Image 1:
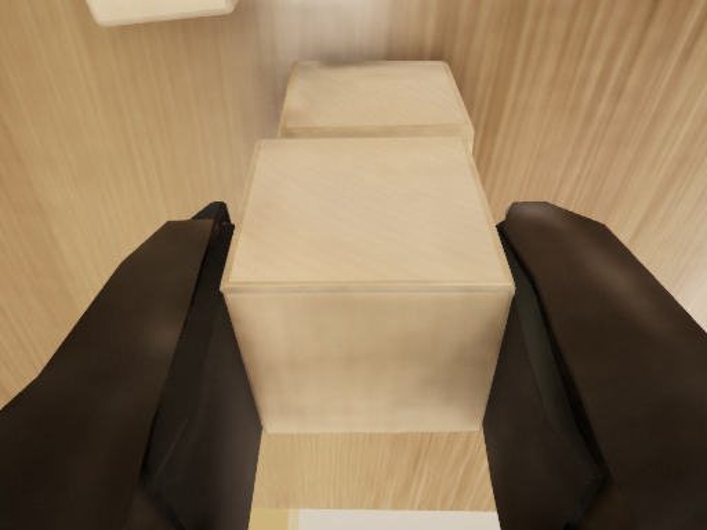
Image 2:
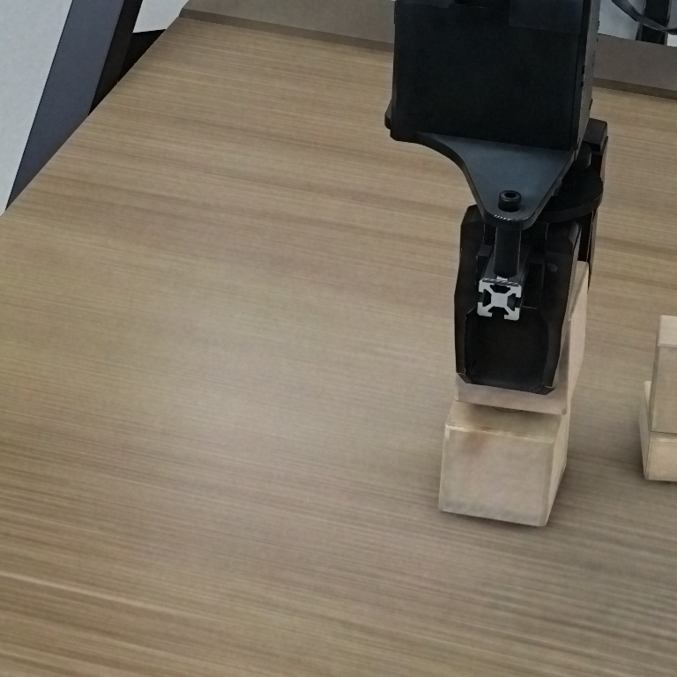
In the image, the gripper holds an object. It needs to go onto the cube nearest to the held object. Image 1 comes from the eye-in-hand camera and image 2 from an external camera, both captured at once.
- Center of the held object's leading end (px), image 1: (365, 219)
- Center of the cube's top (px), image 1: (376, 207)
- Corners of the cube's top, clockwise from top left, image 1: (274, 132), (479, 125), (459, 268), (295, 273)
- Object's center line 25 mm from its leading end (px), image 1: (367, 338)
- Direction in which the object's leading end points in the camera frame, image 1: [0.01, -0.67, 0.74]
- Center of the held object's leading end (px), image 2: (519, 378)
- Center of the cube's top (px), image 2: (509, 399)
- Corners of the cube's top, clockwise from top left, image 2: (466, 359), (573, 376), (555, 441), (444, 423)
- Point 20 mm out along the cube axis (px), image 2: (515, 336)
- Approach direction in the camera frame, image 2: [-0.03, 0.84, 0.55]
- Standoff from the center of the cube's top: 5.7 mm
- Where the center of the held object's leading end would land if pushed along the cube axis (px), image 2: (518, 396)
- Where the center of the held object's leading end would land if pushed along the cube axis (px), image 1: (364, 198)

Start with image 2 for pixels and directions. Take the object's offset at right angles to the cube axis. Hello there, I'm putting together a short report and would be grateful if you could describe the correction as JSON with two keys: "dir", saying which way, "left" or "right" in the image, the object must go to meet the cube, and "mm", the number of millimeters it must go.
{"dir": "left", "mm": 2.2}

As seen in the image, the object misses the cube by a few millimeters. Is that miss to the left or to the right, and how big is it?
To the right, 2.2 mm

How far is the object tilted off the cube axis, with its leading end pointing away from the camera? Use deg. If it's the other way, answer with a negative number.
-1

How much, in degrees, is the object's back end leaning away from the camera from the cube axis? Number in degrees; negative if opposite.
1

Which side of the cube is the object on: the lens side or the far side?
the far side
